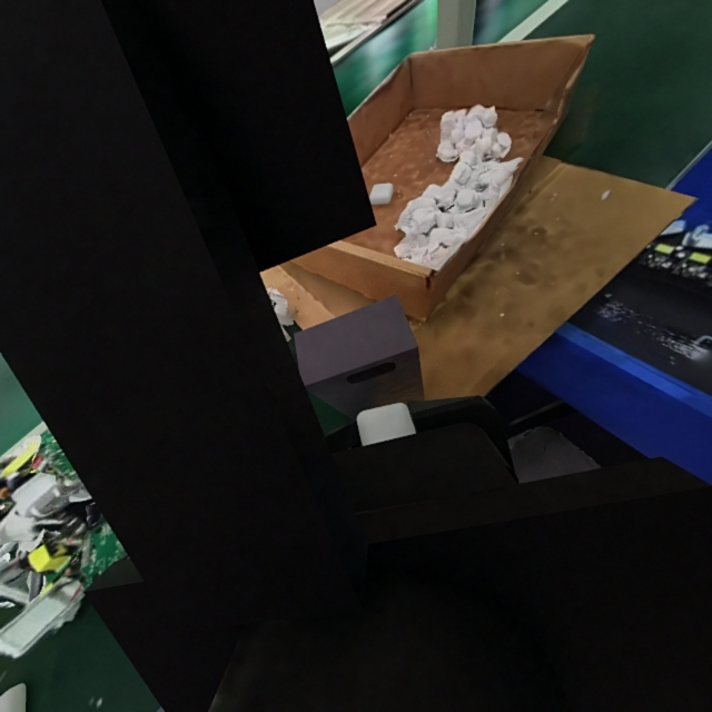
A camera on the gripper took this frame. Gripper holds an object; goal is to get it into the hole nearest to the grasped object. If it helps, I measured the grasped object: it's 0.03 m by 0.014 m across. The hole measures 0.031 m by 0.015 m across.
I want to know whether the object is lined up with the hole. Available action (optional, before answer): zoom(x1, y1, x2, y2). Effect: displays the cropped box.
zoom(310, 330, 430, 450)
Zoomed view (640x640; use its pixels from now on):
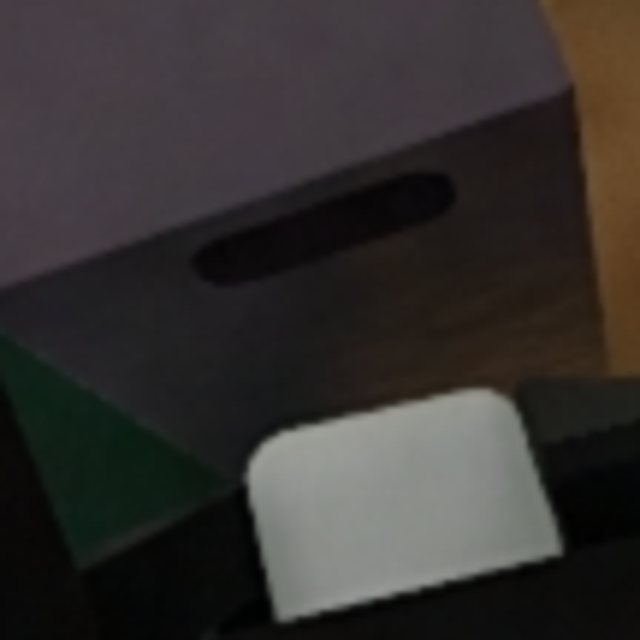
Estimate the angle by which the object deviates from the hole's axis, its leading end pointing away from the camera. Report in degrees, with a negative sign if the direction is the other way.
-1
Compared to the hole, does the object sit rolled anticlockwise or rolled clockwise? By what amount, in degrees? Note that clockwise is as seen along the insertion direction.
Clockwise, 20°
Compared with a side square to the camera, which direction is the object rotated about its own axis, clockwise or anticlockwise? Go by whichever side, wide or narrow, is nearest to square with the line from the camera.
Clockwise
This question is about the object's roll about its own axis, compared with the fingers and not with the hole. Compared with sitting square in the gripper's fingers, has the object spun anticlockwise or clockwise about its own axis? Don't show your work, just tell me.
Clockwise
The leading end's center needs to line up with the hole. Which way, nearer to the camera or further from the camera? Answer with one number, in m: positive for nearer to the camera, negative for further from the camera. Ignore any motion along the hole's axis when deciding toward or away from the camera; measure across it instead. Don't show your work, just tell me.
0.0018
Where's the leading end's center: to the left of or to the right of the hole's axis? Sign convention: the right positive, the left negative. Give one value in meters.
-0.0006
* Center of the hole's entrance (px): (323, 231)
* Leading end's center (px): (372, 416)
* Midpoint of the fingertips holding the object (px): (405, 486)
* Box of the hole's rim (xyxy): [189, 171, 455, 285]
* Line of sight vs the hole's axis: 67°
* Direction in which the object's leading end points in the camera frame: [-0.24, -0.86, 0.45]
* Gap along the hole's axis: 0.0214 m
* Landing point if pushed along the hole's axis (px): (320, 238)
